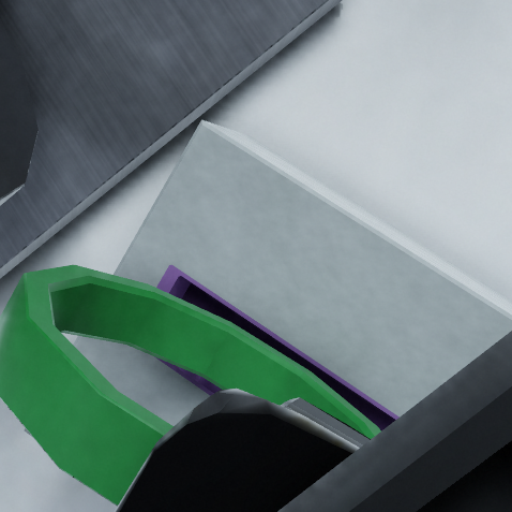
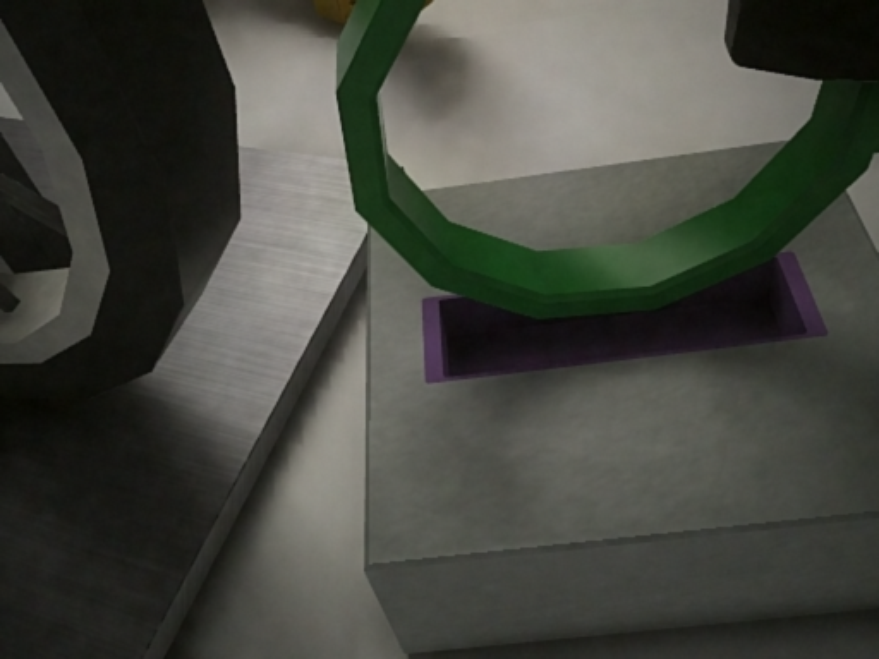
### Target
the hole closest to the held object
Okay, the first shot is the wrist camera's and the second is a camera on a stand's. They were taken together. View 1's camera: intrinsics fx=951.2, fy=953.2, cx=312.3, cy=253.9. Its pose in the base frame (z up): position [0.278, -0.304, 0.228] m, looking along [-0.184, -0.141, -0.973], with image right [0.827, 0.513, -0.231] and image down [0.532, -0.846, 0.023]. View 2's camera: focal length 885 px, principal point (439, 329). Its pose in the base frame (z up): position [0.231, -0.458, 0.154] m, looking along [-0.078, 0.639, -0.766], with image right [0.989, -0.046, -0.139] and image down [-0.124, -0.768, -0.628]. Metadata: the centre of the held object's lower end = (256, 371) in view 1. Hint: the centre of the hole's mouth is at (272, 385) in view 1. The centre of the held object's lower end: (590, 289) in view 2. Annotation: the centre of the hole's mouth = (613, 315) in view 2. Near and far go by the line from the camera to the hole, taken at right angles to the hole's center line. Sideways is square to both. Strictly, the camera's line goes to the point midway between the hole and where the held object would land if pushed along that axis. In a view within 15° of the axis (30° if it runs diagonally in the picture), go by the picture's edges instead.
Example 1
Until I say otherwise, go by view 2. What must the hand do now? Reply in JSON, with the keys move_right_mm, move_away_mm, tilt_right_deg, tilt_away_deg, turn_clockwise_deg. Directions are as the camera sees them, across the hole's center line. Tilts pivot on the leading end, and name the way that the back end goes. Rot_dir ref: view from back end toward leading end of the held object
{"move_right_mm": 4.0, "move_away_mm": -1.6, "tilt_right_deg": -5, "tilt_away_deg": -2, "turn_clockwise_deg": 1}

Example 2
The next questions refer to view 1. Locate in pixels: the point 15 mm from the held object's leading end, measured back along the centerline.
(240, 385)

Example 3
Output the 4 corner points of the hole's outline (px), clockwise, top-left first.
(179, 274), (414, 432), (370, 501), (140, 342)

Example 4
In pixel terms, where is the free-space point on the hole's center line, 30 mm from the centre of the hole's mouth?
(227, 411)

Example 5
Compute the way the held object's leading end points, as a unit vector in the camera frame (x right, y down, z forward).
[0.15, -0.06, 0.99]

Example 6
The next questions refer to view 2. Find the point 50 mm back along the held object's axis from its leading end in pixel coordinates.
(620, 18)

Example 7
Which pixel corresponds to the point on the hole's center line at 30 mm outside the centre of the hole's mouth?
(616, 184)

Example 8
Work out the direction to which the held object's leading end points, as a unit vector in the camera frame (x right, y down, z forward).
[0.05, 0.65, 0.76]

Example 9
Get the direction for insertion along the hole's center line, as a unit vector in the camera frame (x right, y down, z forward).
[0.14, 0.63, 0.77]

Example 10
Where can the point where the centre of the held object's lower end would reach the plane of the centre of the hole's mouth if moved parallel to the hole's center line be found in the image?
(590, 308)

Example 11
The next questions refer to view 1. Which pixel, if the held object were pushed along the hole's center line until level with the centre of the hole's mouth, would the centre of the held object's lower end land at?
(263, 367)

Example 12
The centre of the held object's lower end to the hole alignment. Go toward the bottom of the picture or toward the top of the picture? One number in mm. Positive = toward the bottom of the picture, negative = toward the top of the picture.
4.3

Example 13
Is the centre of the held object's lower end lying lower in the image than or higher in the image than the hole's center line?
higher
